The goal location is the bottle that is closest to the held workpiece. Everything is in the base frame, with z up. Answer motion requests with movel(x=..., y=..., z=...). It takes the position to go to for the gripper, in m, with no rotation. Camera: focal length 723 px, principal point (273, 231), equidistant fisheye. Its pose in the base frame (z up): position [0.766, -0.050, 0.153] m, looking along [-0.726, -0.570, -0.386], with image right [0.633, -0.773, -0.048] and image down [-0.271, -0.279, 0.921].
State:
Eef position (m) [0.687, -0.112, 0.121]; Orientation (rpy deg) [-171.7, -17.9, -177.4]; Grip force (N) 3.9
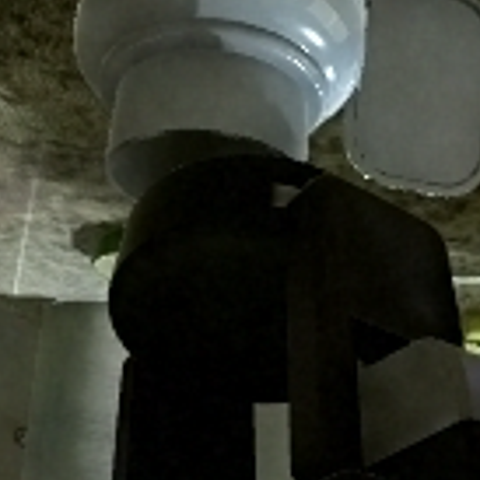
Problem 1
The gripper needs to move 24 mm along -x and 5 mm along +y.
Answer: movel(x=0.663, y=-0.107, z=0.121)
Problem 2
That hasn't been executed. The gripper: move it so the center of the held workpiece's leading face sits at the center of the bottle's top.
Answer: movel(x=0.682, y=-0.105, z=0.109)
